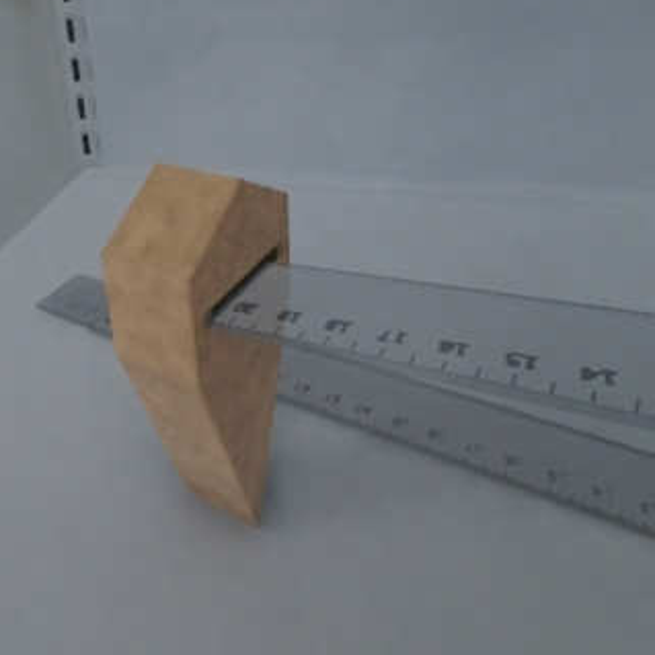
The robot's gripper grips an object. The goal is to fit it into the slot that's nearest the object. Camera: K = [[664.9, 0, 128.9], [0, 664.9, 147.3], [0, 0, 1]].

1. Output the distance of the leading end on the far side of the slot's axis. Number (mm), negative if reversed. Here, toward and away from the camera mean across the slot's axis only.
-2.8

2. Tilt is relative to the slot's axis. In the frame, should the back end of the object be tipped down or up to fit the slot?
down

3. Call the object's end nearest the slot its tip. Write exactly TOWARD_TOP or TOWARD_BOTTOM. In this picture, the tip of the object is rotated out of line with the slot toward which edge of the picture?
TOWARD_BOTTOM

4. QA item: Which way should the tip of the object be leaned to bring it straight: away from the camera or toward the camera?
The tip should be leaned 4.6° toward the camera.

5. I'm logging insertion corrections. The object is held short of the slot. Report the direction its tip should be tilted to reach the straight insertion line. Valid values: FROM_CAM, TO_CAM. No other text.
TO_CAM

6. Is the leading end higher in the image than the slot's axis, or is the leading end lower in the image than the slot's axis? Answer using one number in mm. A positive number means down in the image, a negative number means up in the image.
2.7

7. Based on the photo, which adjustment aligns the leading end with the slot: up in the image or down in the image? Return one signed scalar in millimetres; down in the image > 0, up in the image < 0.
-2.7
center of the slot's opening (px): (246, 282)
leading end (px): (239, 293)
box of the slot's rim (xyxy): [211, 245, 277, 324]
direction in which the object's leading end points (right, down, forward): [-0.76, -0.01, 0.65]

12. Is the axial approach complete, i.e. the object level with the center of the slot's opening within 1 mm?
yes
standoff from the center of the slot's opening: 0.3 mm
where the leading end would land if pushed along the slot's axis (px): (238, 292)
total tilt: 7.8°
